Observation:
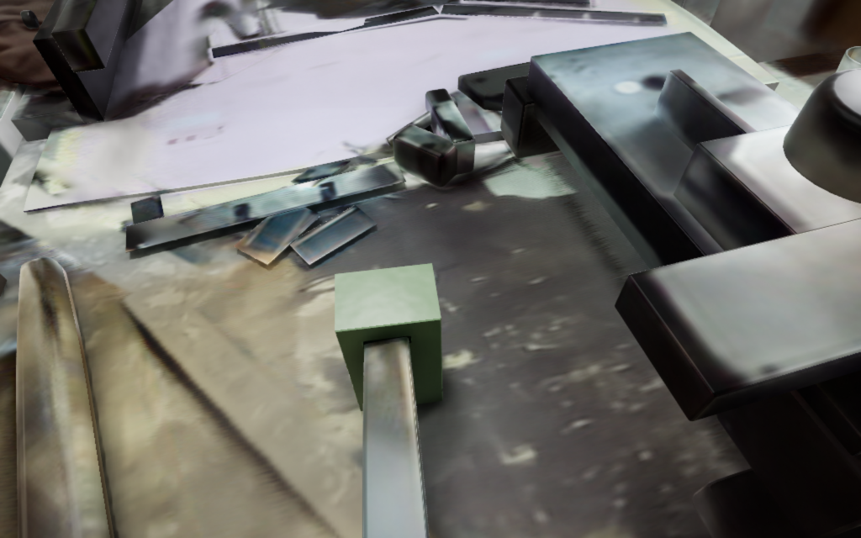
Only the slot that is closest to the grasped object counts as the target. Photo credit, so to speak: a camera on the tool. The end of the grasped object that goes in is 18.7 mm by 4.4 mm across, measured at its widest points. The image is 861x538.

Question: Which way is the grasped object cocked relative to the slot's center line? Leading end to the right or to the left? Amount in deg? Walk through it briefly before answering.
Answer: Leading end at [386, 343]
50 mm back along its center line: [392, 464]
If it were straight, that would be at [396, 469]
The difference has a component of 3.7 px to the left
At about 3.01 px/mm, that's 3.7 / 3.01 = 1.2 mm
Its rear end leans asin(1.2 / 50) = 1° that way, so its leading end points to the right
Answer: 1° right

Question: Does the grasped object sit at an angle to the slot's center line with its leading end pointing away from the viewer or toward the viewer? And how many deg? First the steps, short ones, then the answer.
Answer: If it were straight, the grasped object would be seen about 58° from end-on
It's seen about 52° from end-on
Its rear end leans 58 - 52 = 6° toward the viewer, so its leading end points away from the viewer
Answer: 6° away

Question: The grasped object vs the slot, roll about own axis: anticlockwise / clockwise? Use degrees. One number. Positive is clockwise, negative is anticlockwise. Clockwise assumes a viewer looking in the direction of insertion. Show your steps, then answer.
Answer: Across its leading end, its midline runs from [364, 347] to [408, 339]
Matched to the slot, that would run from [364, 345] to [409, 341]
So it's rolled about 7° anticlockwise
Answer: -7

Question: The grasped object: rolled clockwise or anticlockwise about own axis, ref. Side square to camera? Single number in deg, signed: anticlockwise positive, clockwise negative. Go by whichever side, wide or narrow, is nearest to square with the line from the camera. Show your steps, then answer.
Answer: Across its leading end, its midline runs from [364, 347] to [408, 339]
Square to the camera, that would run from [364, 344] to [409, 342]
So it's rolled about 11° anticlockwise
Answer: 11

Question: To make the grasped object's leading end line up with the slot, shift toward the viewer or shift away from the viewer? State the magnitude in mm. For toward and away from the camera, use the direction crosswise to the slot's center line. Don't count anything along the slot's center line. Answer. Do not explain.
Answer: 1.7 mm away

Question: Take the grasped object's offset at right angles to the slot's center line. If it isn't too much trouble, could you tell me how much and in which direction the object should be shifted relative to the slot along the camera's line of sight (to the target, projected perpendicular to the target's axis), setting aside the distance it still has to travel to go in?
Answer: 1.7 mm away from the camera
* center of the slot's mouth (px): [387, 342]
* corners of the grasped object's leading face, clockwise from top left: [363, 344], [407, 336], [409, 342], [366, 350]
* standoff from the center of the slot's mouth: 1.5 mm
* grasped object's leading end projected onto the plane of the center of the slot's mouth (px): [386, 340]
